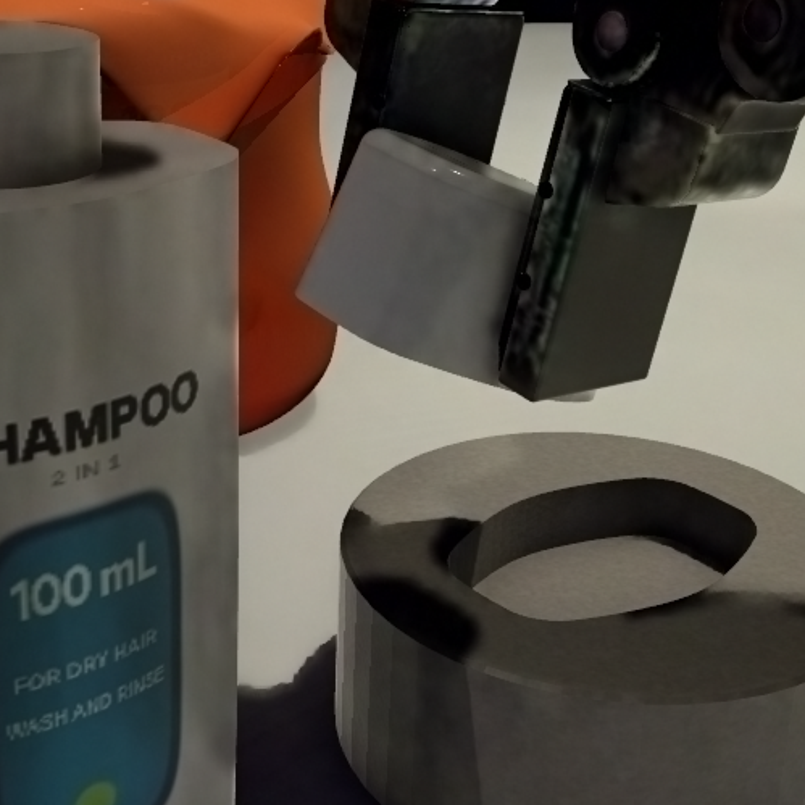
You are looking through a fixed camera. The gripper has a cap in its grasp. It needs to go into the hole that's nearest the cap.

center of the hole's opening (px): (606, 542)
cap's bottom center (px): (450, 347)
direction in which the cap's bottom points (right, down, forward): [-0.40, 0.90, 0.15]
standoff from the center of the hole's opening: 34.0 mm
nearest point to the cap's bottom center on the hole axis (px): (627, 321)
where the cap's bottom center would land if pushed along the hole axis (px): (437, 579)
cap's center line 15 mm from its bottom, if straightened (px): (456, 235)
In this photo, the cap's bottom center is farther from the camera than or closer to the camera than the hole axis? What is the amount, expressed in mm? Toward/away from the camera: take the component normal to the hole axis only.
14.8 mm closer
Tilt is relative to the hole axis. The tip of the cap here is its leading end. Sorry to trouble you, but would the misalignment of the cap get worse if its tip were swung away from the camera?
No
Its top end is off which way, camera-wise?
Away from the camera.
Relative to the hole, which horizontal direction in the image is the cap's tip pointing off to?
Left
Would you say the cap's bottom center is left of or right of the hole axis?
left
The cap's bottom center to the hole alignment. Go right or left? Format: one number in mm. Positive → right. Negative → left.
22.9
